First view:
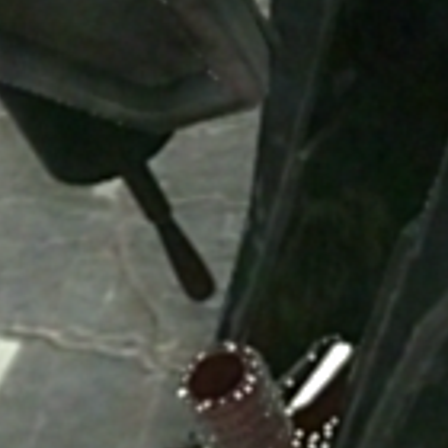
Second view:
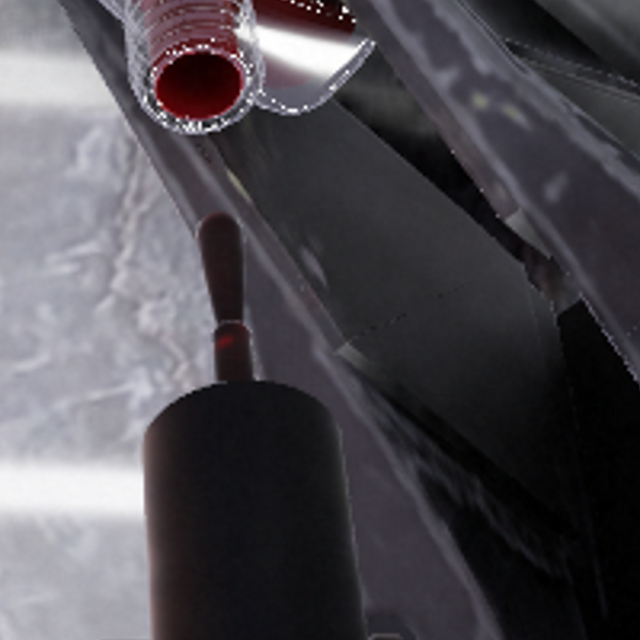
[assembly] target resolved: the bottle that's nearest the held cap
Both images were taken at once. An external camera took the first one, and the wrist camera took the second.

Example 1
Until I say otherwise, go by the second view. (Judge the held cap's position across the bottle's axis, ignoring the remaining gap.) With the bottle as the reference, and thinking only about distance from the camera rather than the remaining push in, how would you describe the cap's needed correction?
Closer to the camera
